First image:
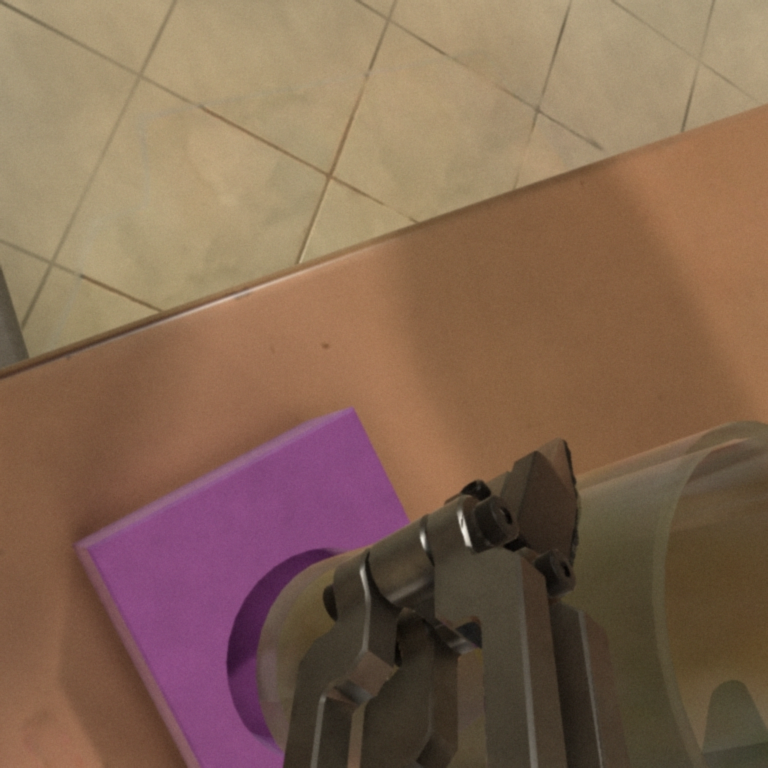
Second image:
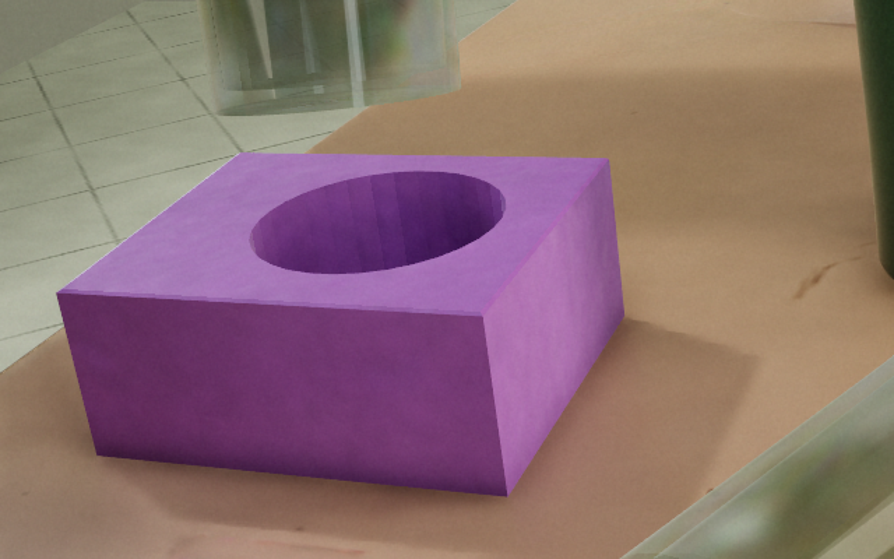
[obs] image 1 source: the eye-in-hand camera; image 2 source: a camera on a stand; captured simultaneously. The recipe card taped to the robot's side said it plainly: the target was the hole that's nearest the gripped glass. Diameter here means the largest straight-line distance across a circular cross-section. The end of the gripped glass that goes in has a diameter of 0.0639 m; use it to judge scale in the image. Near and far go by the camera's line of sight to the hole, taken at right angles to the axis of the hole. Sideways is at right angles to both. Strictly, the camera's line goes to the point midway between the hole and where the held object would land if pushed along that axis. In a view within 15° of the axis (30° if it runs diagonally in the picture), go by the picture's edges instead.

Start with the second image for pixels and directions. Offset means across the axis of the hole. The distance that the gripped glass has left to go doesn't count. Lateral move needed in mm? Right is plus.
5.1 mm

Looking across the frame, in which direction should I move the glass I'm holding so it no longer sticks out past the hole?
To the right.

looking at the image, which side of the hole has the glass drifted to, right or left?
left

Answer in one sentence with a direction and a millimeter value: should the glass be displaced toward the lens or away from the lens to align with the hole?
It should be displaced 1.7 mm away from the lens.

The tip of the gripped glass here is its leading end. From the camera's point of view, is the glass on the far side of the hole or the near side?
The near side

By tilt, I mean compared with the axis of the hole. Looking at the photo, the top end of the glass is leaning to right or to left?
right

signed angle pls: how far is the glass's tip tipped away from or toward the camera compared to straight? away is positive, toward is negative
-13°

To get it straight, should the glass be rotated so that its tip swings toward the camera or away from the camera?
Away from the camera
